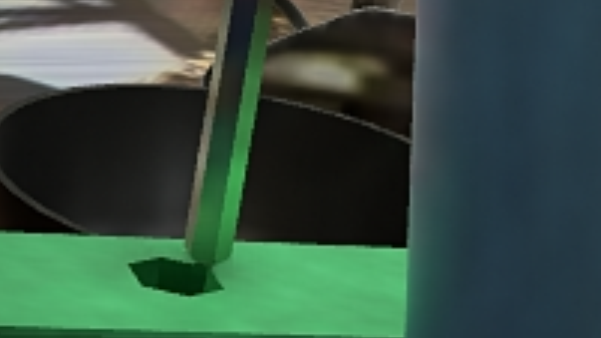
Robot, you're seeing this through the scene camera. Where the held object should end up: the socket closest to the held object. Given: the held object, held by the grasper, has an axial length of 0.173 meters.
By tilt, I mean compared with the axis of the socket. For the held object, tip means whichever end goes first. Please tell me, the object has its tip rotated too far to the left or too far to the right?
Too far to the right.

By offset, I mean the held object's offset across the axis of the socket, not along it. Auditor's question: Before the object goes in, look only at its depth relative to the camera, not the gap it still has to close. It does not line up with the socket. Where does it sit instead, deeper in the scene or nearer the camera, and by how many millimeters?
Deeper in the scene, 5.0 mm

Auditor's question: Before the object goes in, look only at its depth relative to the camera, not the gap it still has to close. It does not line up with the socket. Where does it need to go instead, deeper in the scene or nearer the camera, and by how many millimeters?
Nearer the camera, 5.0 mm

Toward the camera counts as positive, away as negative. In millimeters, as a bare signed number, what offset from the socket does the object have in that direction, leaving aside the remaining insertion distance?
-5.0

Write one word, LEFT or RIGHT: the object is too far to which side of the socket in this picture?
RIGHT
